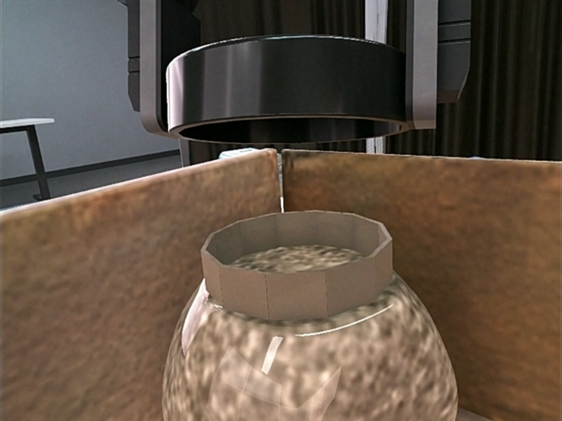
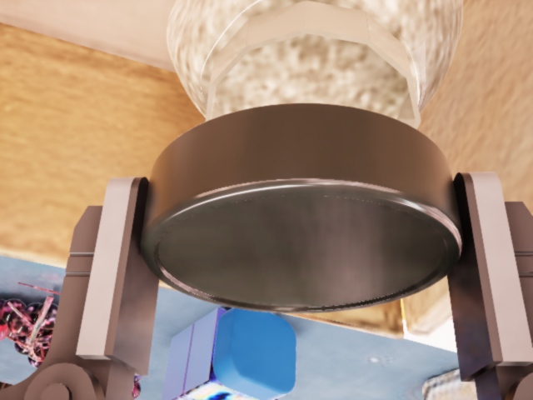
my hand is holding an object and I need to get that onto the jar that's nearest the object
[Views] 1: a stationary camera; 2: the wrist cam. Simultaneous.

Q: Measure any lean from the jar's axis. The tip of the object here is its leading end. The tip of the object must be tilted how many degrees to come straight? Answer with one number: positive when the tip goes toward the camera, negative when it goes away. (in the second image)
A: -13°

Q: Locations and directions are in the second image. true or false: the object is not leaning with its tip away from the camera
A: true

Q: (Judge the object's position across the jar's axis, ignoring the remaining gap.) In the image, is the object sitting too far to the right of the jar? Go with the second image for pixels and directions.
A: No

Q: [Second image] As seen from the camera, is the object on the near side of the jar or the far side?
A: near
